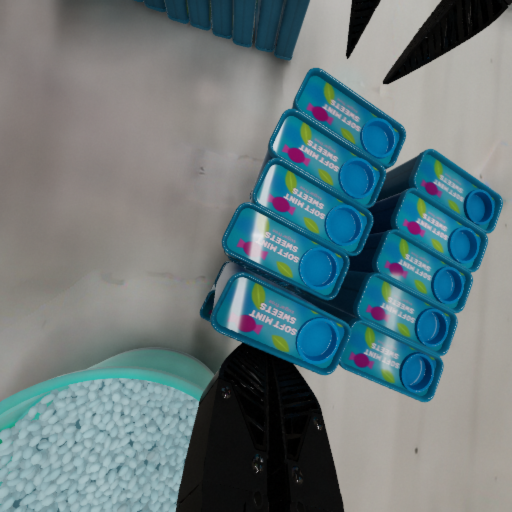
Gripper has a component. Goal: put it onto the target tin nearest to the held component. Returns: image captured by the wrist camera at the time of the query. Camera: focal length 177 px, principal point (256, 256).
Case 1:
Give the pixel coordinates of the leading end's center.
(254, 289)

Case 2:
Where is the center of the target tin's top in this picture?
(251, 288)

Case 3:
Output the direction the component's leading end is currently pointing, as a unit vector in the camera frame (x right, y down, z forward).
[-0.19, -0.03, 0.98]

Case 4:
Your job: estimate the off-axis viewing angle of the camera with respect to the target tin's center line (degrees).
12°

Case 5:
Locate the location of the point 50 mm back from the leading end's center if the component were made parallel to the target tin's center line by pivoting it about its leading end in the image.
(263, 299)

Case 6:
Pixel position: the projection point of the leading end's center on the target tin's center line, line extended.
(252, 289)

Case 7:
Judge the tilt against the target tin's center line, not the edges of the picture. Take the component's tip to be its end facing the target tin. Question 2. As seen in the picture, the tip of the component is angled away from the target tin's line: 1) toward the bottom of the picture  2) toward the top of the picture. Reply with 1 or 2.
2

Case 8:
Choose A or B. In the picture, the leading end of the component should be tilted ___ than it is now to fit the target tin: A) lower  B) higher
A

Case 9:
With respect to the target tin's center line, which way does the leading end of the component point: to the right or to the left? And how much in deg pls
left, 3°

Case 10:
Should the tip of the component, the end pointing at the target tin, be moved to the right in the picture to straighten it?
Yes

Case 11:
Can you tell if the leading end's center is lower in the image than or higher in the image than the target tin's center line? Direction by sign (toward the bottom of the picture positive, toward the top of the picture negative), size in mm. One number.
-0.1
